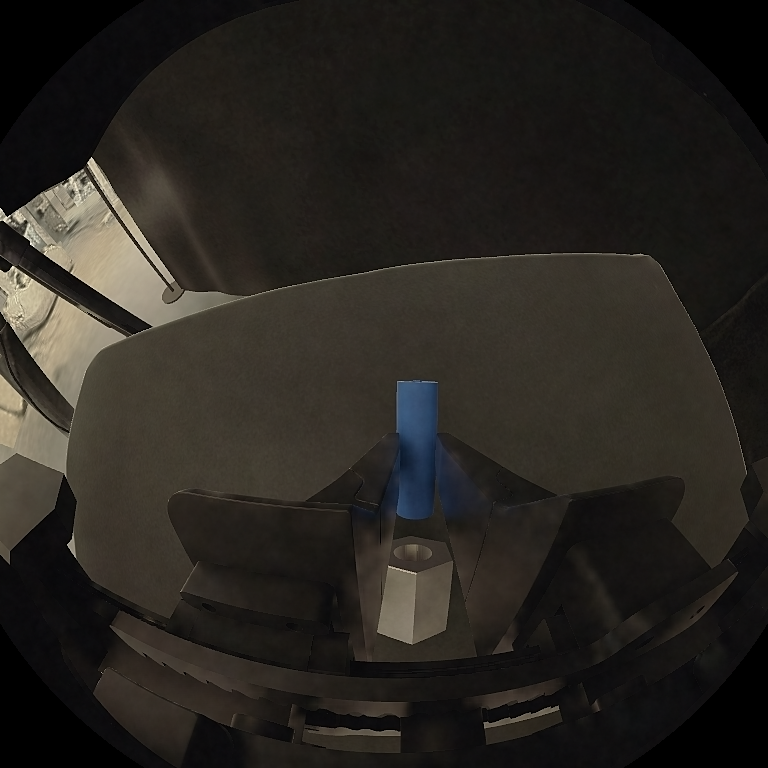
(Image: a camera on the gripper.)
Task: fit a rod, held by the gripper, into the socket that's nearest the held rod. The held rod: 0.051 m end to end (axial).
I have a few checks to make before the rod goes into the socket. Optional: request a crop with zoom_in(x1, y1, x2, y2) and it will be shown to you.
zoom_in(290, 370, 560, 640)
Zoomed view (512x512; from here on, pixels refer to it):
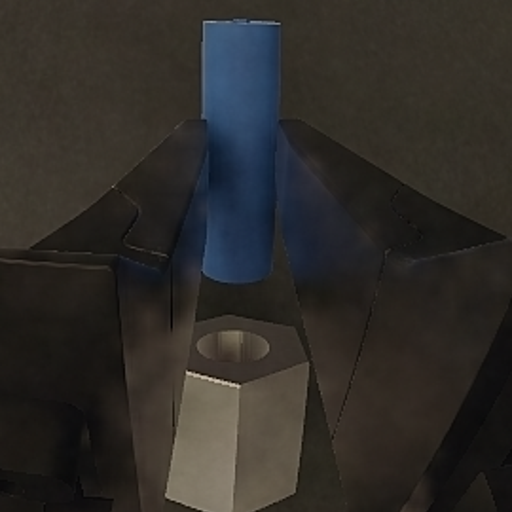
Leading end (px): [236, 272]
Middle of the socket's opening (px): [233, 345]
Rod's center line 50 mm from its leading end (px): [242, 24]
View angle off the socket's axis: 62.4°
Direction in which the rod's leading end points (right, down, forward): [0.00, 1.00, 0.05]
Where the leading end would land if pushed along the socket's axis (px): [233, 364]
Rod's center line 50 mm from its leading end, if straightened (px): [240, 24]
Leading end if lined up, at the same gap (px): [236, 257]
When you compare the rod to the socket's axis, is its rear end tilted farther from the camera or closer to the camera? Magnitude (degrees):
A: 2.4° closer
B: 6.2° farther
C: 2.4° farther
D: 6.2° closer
D
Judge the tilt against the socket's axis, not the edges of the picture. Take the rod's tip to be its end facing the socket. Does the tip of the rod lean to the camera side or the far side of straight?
It leans to the far side, by 6.2°.
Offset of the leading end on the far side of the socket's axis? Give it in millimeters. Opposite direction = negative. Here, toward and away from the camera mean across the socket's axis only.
-9
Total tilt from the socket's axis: 6.2°
